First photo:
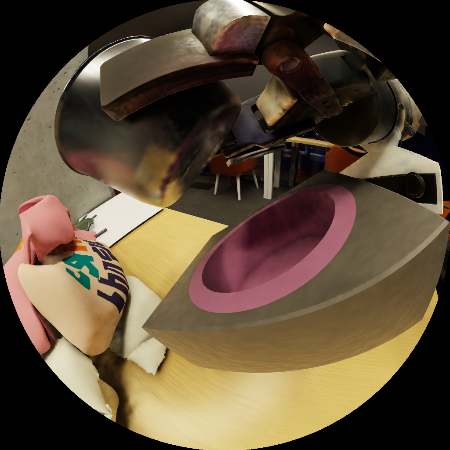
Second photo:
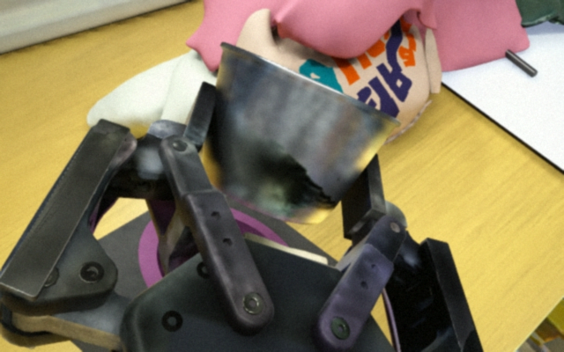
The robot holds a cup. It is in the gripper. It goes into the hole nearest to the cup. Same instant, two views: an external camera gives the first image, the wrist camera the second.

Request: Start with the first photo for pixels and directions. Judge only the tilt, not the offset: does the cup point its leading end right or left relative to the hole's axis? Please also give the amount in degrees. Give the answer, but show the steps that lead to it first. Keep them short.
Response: Leading end at [204, 155]
30 mm back along its center line: [153, 124]
If it were straight, that would be at [169, 111]
The difference has a component of 19.9 px left
At about 2.14 px/mm, that's 19.9 / 2.14 = 9.3 mm
Its tail end leans asin(9.3 / 30) = 18° that way, so its leading end points right
=> Right, 18°
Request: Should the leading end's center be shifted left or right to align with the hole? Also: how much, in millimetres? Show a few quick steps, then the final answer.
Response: Leading end at [204, 155], hole at [262, 232]
Gap along the axis ≈ 43.7 mm
Pushed straight in, it lands at [261, 236]
Its miss has a component of 2.6 px left
Scale that way ≈ 2.15 px/mm
Offset = 2.6 / 2.15 = 1.2 mm
=> Right, 1.2 mm
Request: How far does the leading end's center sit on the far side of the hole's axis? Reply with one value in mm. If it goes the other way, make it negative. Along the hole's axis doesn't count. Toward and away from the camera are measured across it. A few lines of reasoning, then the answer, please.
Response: The first photo: leading end at [204, 155], hole at [262, 232]
The second photo: leading end at [262, 194], hole at [230, 265]
Let g be the gap along the axis, d the offset away from the first photo's camera, and s the offset to the right in the first photo
s ≈ -1.2 mm
In the first photo it looks 39.8 mm out along the axis: 0.94 g + 0.34 d = 39.8
In the second photo it looks -3.9 mm across the axis (right is positive): 0.99 d + 0.15 s = -3.9
Solving: g = 43.7 mm, d = -3.8 mm
=> -3.8
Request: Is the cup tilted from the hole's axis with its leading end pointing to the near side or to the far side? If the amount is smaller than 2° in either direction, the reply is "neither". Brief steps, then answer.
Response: If it were straight, the cup would be seen about 105° from end-on
It's seen about 101° from end-on
Its tail end leans 105 - 101 = 4° to the near side, so its leading end points to the far side
=> Far side
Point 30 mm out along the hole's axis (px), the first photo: [225, 179]
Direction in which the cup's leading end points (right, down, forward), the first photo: [0.81, 0.56, 0.18]
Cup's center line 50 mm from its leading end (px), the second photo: [309, 87]
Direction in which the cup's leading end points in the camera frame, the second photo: [-0.40, 0.89, 0.19]
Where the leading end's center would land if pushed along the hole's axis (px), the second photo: [223, 260]
